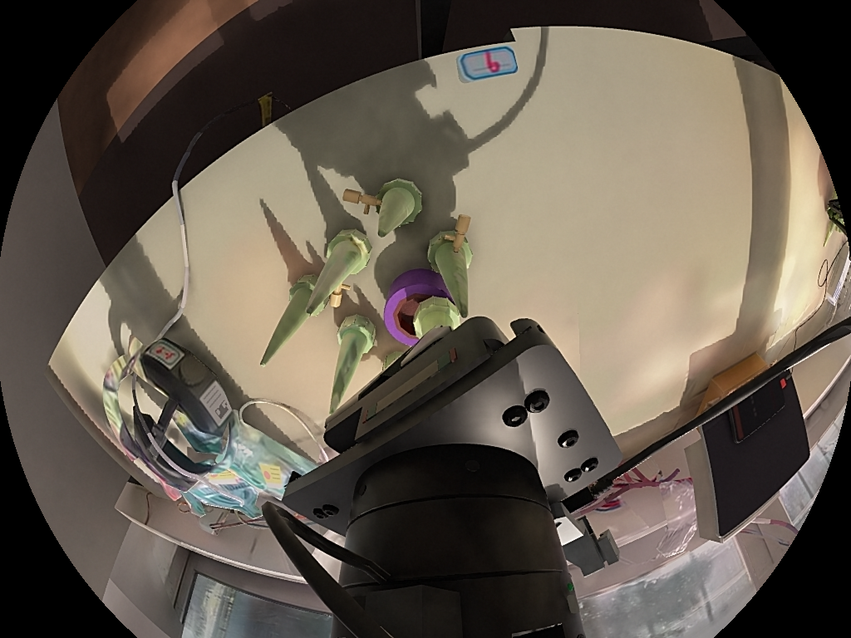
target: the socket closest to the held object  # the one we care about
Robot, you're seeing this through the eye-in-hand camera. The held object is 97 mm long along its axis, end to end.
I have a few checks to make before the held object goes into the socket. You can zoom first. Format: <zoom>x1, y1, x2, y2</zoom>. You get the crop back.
<zoom>380, 260, 500, 380</zoom>
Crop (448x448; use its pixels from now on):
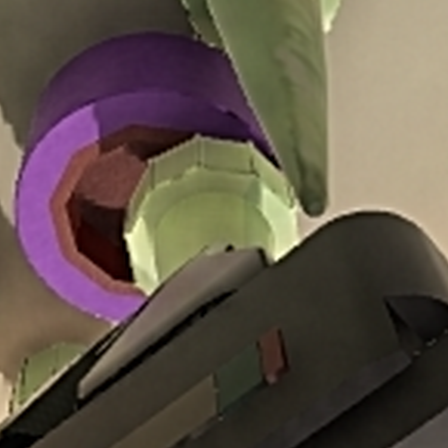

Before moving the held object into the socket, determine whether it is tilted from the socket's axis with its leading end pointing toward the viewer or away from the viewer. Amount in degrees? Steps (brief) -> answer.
Leading end at (211, 214)
10 mm back along its center line: (213, 235)
If it were straight, that would be at (213, 242)
The difference has a component of 6.3 px toward the viewer
At about 4.71 px/mm, that's 6.3 / 4.71 = 1.3 mm
Its tail end leans asin(1.3 / 10) = 7° that way, so its leading end points away from the viewer
Answer: 7 deg away

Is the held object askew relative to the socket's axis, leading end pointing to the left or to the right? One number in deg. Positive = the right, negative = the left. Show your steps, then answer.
Leading end at (211, 214)
10 mm back along its center line: (213, 235)
If it were straight, that would be at (213, 242)
The difference has a component of 0.5 px to the left
At about 5.5 px/mm, that's 0.5 / 5.5 = 0.1 mm
Its tail end leans asin(0.1 / 10) = 1° that way, so its leading end points to the right
Answer: 1

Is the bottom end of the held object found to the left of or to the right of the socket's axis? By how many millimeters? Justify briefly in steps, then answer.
Leading end at (211, 214), socket at (150, 216)
Gap along the axis ≈ 4.6 mm
Pushed straight in, it lands at (210, 202)
Its miss has a component of 60.3 px to the right
Scale that way ≈ 5.16 px/mm
Offset = 60.3 / 5.16 = 11.7 mm
Answer: 11.7 mm right

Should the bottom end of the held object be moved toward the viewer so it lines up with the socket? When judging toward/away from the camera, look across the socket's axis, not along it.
No

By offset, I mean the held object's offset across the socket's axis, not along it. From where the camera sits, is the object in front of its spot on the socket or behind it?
in front
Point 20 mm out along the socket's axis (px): (149, 273)
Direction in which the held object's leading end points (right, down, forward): [0.01, -0.39, 0.92]
